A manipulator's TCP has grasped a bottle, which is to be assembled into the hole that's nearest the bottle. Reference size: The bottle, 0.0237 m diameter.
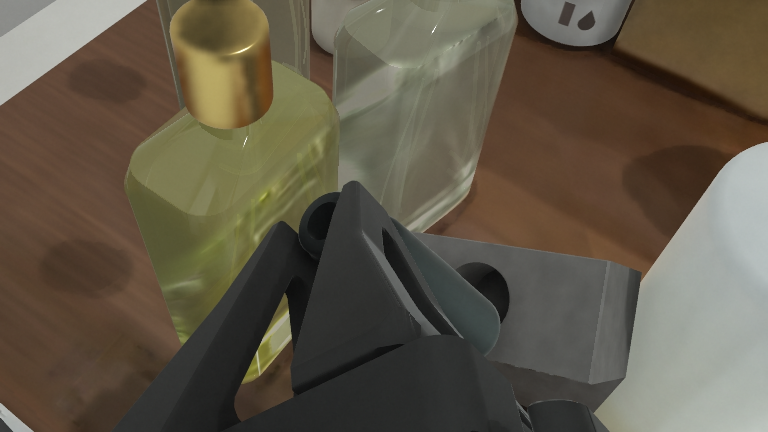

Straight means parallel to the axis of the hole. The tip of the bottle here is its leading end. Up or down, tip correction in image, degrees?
Up 19°
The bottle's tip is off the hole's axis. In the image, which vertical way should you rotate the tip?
Up
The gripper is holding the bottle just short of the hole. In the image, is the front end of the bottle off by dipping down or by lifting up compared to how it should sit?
down
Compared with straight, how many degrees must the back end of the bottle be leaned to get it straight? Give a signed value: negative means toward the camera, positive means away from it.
-4°
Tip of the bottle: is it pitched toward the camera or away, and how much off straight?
Toward, 4°
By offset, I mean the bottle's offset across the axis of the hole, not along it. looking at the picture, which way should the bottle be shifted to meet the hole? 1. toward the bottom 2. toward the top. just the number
2
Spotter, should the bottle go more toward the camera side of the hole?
No
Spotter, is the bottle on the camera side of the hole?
Yes
